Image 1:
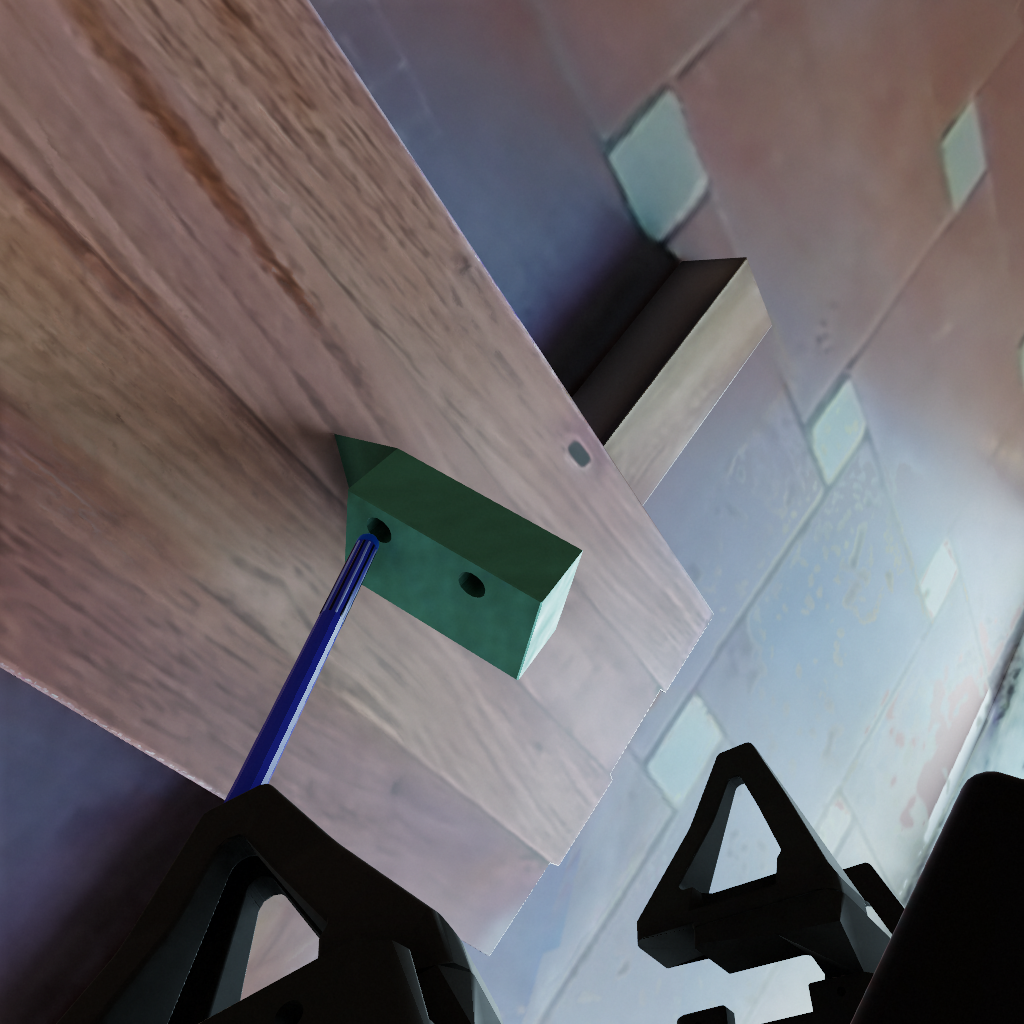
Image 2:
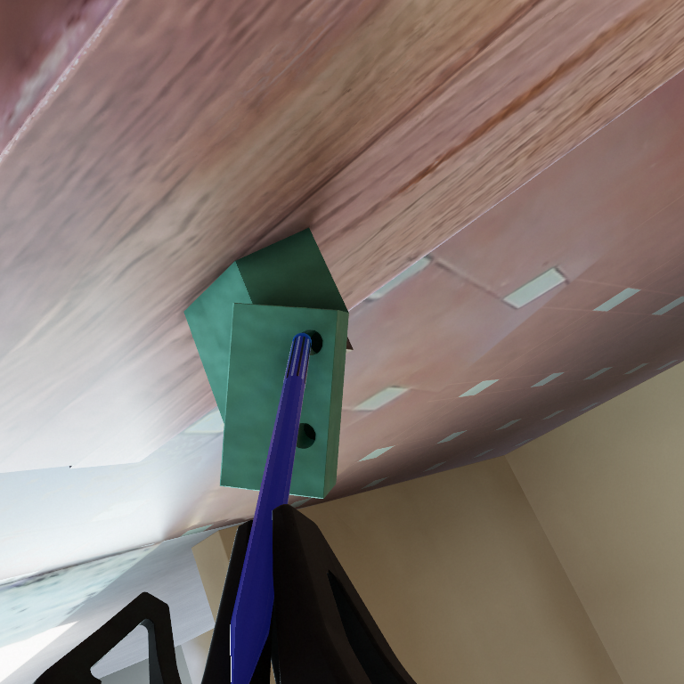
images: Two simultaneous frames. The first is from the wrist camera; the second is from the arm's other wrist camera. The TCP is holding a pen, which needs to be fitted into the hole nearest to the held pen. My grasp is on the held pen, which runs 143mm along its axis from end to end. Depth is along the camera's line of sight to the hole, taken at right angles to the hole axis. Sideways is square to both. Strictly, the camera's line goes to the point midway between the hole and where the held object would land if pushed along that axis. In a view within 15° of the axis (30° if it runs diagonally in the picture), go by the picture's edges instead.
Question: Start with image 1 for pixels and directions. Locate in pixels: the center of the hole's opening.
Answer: [378, 530]

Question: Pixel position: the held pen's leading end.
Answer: [369, 540]

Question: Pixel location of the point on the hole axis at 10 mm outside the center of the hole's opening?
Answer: [358, 549]

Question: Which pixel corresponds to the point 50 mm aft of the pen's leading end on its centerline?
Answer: [314, 653]

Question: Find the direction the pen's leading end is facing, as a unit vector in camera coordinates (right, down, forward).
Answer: [0.13, -0.54, 0.83]

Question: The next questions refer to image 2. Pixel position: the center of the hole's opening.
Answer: [310, 342]

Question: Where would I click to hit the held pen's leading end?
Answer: [302, 340]

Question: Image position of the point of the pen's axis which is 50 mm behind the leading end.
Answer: [290, 405]

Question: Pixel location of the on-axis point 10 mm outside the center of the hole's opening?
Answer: [303, 342]

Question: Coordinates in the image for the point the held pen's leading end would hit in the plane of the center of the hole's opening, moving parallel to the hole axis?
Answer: [304, 340]

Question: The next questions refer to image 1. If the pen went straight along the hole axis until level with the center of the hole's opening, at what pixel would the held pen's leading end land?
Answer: [376, 533]

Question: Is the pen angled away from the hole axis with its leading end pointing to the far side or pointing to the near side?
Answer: Far side

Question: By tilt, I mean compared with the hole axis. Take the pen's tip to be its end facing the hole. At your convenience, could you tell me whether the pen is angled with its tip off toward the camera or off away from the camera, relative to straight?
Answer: Away

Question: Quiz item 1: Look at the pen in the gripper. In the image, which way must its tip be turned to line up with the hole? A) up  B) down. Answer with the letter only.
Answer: B

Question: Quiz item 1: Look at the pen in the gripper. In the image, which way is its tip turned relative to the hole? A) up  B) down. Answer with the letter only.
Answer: A

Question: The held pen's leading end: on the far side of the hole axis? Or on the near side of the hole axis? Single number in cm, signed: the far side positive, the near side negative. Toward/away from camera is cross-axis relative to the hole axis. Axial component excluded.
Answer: 0.22

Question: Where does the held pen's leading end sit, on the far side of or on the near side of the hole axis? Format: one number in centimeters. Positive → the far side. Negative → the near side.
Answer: 0.22
